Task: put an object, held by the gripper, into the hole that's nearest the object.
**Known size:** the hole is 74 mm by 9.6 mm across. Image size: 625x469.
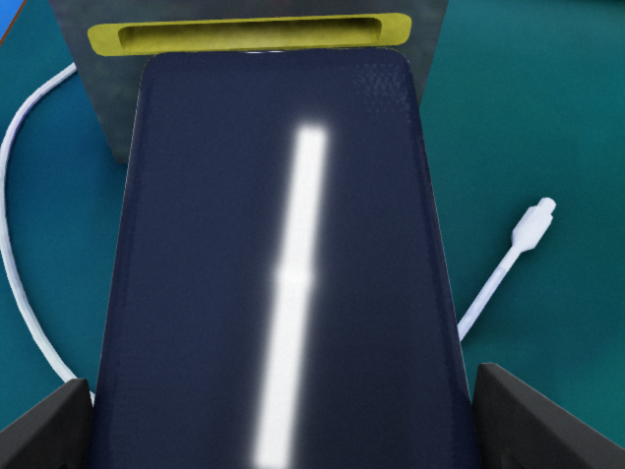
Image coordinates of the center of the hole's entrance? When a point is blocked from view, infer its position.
(250, 35)
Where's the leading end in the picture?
(276, 56)
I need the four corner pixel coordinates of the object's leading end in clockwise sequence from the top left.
(152, 48), (399, 43), (394, 64), (158, 69)
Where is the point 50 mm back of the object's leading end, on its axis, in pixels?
(278, 214)
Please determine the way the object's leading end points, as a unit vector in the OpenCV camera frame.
[-0.01, -0.85, 0.52]
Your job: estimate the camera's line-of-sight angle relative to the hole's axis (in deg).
41 degrees
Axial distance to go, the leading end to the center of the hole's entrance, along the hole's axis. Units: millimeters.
6.9 mm
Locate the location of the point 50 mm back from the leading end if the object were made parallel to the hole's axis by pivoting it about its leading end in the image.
(283, 208)
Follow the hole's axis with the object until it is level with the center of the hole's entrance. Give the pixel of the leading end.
(275, 40)
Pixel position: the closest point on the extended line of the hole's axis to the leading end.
(250, 52)
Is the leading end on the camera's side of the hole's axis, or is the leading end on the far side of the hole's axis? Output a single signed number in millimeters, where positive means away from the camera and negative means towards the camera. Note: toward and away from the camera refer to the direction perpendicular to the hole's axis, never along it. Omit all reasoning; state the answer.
+2.0
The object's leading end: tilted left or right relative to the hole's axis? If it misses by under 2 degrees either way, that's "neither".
neither
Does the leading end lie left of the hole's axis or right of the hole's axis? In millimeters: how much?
Right, 7.1 mm
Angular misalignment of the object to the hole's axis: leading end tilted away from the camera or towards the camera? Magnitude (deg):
Towards, 3 degrees
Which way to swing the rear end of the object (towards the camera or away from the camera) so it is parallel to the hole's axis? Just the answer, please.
Towards
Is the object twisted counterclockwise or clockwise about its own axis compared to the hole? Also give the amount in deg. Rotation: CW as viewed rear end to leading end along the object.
0 degrees
